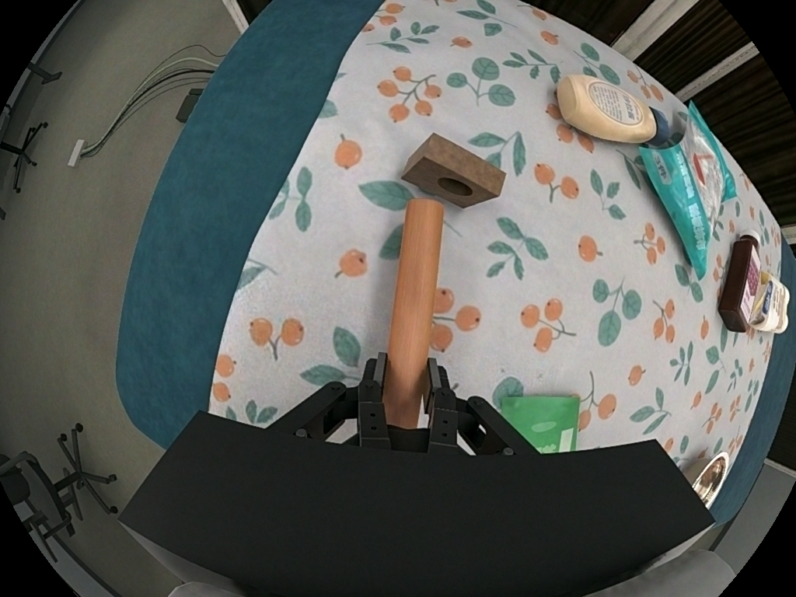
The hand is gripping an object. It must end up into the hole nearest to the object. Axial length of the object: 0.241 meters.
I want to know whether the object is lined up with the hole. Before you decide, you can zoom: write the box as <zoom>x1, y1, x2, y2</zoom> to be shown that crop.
<zoom>320, 130, 540, 350</zoom>
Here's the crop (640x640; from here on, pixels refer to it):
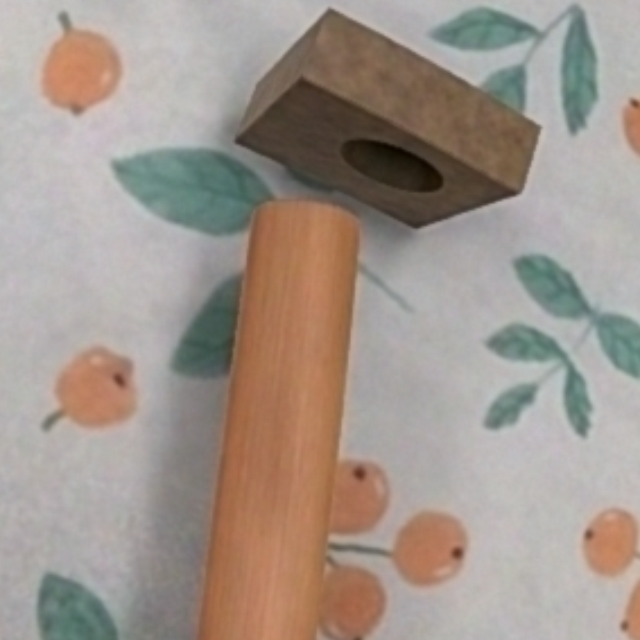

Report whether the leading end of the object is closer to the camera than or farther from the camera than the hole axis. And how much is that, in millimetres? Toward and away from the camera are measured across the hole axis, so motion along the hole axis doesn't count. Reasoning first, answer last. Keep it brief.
Leading end at [307, 216], hole at [391, 166]
Gap along the axis ≈ 20.8 mm
Pushed straight in, it lands at [334, 143]
Its miss has a component of 2.3 px closer to the camera
Scale that way ≈ 1.52 px/mm
Offset = 2.3 / 1.52 = 1.5 mm
=> 1.5 mm closer

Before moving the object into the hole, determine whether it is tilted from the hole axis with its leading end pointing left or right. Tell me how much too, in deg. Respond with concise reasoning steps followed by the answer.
Leading end at [307, 216]
50 mm back along its center line: [283, 419]
If it were straight, that would be at [236, 409]
The difference has a component of 48.1 px right
At about 4.29 px/mm, that's 48.1 / 4.29 = 11.2 mm
Its tail end leans asin(11.2 / 50) = 13° that way, so its leading end points left
=> 13 degrees left

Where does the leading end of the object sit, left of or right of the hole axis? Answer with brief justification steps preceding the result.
Leading end at [307, 216], hole at [391, 166]
Gap along the axis ≈ 20.8 mm
Pushed straight in, it lands at [334, 143]
Its miss has a component of 61.9 px left
Scale that way ≈ 4.05 px/mm
Offset = 61.9 / 4.05 = 15.3 mm
=> Left

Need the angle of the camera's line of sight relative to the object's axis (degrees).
70

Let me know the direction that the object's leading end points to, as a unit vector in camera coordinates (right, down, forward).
[0.12, -0.99, 0.02]

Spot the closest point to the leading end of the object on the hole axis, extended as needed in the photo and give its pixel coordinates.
[366, 240]

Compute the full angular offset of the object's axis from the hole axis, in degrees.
13
